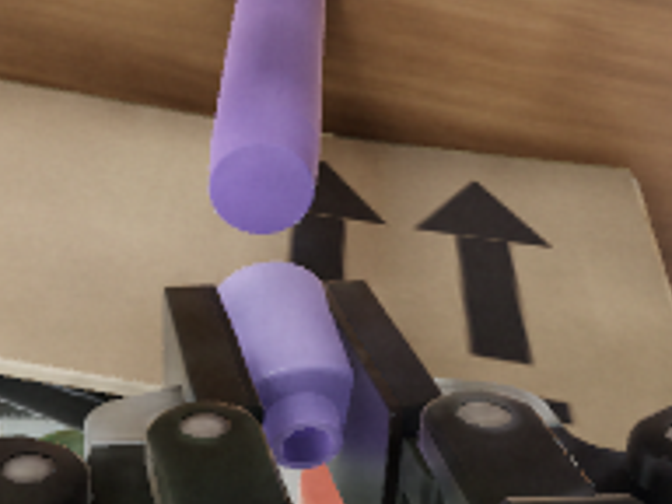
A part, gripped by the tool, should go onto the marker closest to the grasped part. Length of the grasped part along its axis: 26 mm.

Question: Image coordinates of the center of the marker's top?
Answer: [260, 190]

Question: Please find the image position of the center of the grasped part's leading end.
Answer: [265, 304]

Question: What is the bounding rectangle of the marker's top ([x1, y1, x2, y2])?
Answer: [208, 142, 314, 235]

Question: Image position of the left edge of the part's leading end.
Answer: [206, 307]

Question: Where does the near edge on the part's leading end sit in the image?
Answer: [274, 258]

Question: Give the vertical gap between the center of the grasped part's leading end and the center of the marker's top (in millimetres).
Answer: 26 mm

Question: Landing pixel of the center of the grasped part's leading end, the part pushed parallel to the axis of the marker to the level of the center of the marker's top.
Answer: [278, 207]

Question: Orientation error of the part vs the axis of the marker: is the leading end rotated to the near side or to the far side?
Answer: Near side

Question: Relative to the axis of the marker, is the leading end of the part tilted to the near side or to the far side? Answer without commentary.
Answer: Near side

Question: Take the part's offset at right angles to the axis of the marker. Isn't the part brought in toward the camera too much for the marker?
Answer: No

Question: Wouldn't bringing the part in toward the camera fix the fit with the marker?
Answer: Yes
